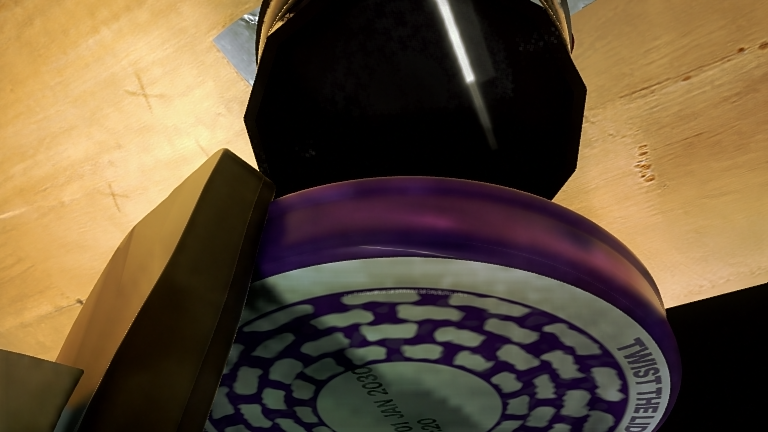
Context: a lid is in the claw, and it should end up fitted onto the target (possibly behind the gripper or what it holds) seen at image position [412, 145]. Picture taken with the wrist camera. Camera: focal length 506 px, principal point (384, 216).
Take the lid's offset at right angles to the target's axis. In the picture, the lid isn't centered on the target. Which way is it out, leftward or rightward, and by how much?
Leftward, 1 mm

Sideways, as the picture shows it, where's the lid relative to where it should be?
Too far left
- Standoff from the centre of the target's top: 36 mm
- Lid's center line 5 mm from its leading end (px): (408, 393)
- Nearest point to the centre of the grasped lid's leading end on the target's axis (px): (414, 288)
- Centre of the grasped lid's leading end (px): (408, 360)

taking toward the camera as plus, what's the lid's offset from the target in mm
-14 mm

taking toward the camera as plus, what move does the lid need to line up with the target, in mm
+14 mm
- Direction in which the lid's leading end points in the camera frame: [0.03, -0.68, 0.73]

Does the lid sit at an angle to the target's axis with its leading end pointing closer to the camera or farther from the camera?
Closer

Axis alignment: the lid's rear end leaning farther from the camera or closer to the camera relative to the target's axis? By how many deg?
6° farther
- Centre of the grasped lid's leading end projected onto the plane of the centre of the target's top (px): (408, 209)
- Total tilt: 6°
